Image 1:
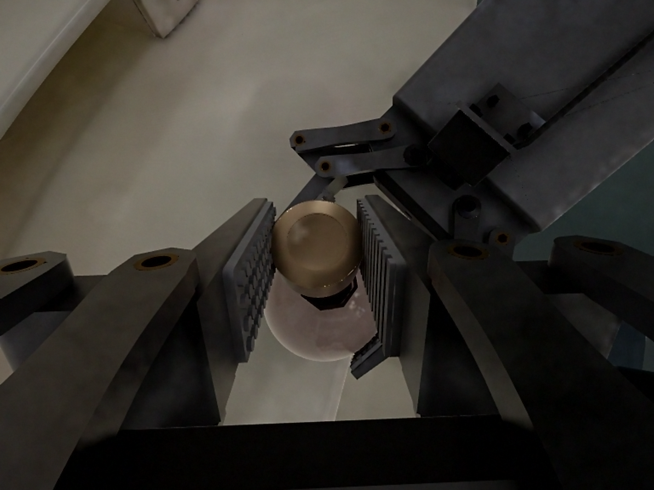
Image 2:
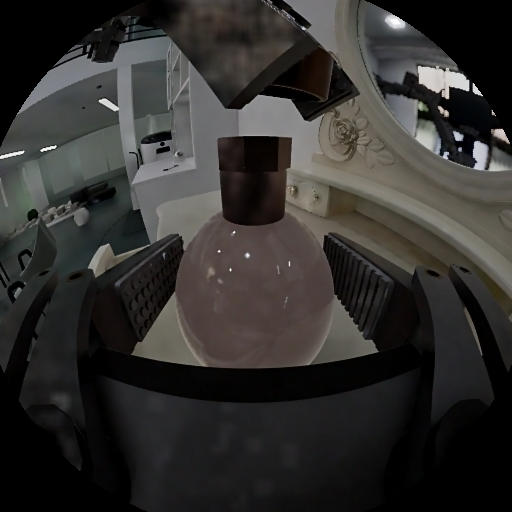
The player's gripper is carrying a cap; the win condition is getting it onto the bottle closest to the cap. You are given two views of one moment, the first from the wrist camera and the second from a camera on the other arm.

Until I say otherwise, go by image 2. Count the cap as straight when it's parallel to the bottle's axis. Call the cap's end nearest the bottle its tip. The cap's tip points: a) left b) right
a
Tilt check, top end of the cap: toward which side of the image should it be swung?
Left
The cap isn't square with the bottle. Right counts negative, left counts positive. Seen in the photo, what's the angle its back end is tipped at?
-7°
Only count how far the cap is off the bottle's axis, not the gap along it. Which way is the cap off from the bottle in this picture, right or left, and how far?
Right, 7.3 mm
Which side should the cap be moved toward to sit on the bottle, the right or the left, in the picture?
left
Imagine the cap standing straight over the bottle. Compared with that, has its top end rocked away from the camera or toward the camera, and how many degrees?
Toward the camera, 5 degrees.
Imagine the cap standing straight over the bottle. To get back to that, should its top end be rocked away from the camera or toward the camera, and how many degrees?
Away from the camera, 5 degrees.
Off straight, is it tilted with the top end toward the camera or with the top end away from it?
Top toward
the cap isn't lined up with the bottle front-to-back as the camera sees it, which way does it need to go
back, away from the camera
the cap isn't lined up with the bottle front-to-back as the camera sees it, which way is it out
forward, toward the camera
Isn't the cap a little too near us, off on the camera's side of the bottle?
Yes
